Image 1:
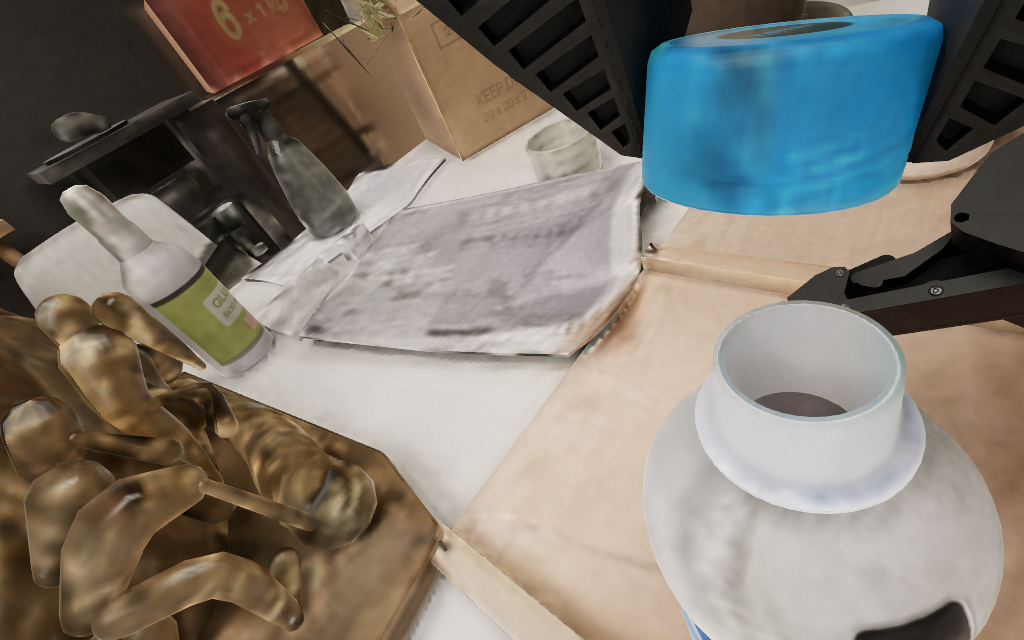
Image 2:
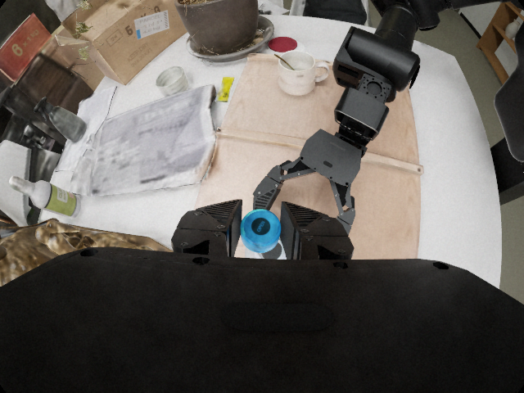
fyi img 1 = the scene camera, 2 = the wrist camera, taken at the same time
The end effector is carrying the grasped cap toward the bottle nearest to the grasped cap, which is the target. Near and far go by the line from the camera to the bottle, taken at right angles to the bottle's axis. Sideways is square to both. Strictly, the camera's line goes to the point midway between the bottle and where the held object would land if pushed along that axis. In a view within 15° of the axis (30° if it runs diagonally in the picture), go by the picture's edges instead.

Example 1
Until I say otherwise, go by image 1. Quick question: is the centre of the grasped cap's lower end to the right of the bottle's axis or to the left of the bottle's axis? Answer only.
left

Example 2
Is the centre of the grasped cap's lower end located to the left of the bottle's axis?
yes

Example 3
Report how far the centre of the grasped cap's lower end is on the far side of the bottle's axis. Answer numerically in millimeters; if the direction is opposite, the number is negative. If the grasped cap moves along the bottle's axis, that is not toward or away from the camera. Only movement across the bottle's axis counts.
10.6

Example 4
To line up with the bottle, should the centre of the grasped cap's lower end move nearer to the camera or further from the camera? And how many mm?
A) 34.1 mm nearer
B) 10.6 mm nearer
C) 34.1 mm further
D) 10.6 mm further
B
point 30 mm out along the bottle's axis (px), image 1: (809, 183)
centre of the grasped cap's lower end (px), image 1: (758, 174)

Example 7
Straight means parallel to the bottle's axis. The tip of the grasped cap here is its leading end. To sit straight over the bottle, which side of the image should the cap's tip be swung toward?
Right

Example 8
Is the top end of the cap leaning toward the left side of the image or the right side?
Right side
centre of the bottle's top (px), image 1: (801, 356)
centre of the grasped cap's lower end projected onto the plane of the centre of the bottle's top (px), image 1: (761, 307)
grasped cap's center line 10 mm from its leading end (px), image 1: (771, 95)
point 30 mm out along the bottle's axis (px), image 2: (267, 246)
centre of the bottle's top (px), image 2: (270, 249)
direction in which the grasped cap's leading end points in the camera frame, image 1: [0.12, 0.83, 0.54]
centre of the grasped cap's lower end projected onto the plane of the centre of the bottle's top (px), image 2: (263, 238)
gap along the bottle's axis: 25.6 mm
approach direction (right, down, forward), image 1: [0.35, 0.70, 0.63]
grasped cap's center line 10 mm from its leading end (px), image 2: (260, 229)
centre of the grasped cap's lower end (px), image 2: (260, 234)
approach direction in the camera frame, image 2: [0.10, 0.29, 0.95]

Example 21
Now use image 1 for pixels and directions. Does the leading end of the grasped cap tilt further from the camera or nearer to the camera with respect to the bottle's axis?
nearer

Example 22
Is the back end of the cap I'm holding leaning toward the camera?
No.

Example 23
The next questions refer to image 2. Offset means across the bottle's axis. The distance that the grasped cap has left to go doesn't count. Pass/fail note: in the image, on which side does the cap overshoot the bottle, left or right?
Left
